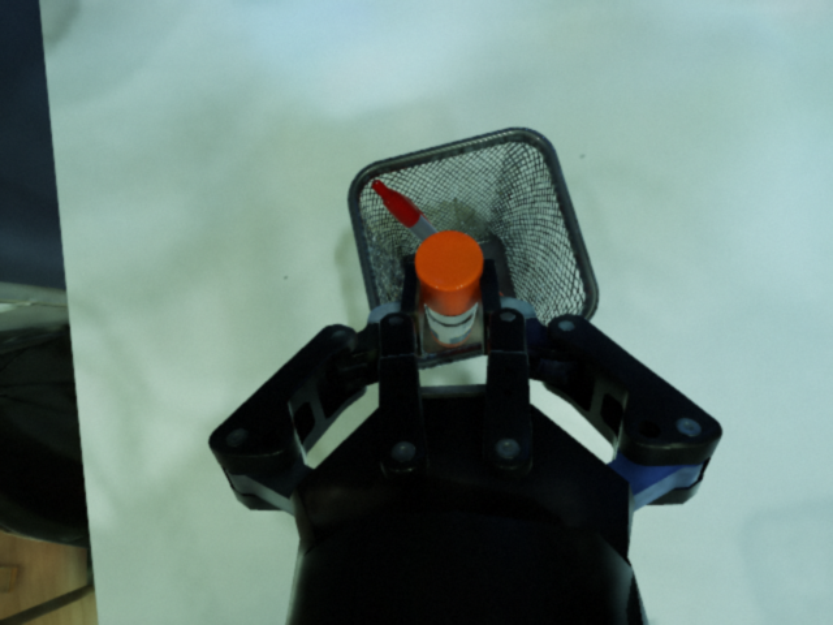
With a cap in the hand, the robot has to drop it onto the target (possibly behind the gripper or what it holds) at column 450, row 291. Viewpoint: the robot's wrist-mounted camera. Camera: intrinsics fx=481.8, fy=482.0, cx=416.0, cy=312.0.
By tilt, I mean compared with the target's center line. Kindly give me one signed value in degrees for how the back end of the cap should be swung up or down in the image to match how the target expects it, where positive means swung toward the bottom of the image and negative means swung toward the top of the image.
+11°
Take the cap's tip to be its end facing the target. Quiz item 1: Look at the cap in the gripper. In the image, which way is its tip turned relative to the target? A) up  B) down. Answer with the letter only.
B
